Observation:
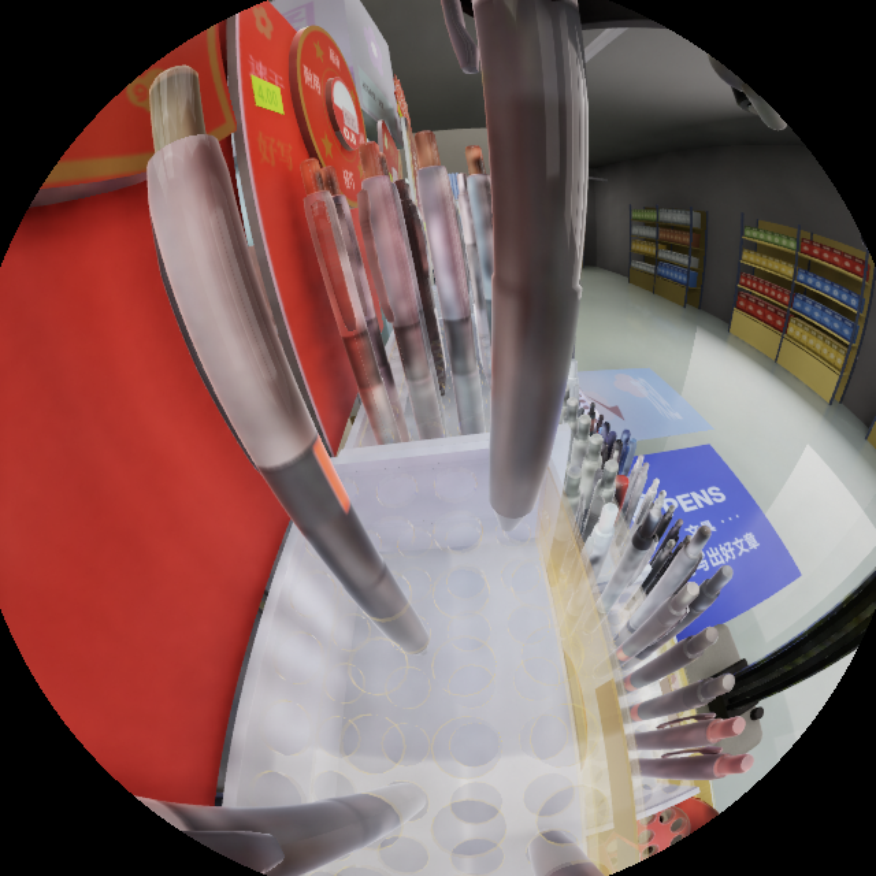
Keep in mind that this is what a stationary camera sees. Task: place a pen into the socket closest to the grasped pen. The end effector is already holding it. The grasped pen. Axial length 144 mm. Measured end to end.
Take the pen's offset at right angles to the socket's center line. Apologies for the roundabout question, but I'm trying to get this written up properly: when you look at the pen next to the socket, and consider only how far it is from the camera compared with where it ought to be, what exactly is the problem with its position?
It's too close to the camera
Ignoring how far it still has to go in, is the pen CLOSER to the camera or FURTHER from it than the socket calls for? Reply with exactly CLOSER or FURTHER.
CLOSER
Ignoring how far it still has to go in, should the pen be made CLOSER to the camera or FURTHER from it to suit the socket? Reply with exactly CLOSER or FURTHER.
FURTHER
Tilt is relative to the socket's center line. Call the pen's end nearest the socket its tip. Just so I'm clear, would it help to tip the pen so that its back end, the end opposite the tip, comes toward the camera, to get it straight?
No
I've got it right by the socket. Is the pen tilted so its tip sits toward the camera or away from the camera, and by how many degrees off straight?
Tip away from the camera, 10°
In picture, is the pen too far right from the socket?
No
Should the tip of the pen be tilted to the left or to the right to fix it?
The tip should be tilted to the right.
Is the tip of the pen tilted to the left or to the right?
The tip is tilted to the left.
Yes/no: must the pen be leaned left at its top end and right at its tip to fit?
yes
